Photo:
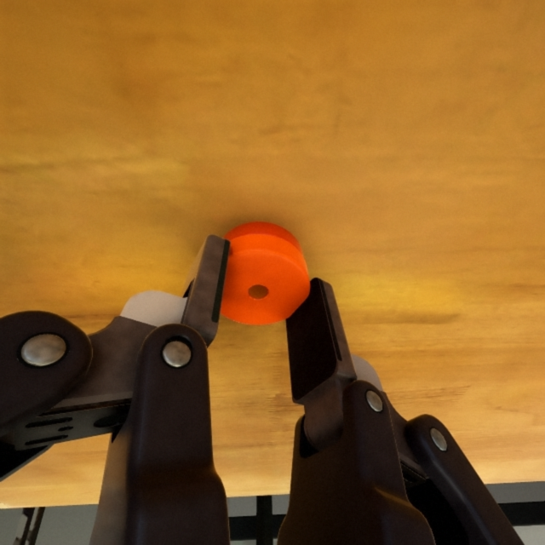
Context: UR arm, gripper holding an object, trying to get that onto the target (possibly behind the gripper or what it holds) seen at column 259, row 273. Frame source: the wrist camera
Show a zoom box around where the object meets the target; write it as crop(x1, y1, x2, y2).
crop(170, 160, 350, 340)
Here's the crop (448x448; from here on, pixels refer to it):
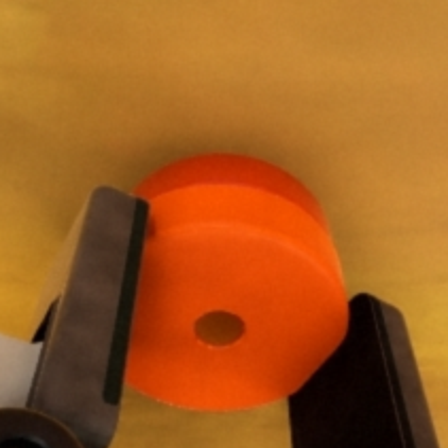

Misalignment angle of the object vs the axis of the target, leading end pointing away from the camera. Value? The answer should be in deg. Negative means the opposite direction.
-3

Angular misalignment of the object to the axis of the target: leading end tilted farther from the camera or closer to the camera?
Closer

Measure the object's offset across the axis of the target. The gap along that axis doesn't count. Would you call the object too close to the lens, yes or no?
Yes

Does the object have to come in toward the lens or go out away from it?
out

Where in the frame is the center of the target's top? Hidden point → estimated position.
(222, 283)

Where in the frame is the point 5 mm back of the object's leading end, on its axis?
(219, 307)

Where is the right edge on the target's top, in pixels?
(337, 285)

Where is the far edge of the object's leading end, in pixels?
(218, 367)

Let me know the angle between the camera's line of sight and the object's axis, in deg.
41°

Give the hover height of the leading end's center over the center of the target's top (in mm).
4 mm

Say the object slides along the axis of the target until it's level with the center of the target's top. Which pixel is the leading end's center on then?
(219, 267)

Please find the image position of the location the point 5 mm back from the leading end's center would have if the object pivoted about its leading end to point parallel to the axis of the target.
(218, 306)
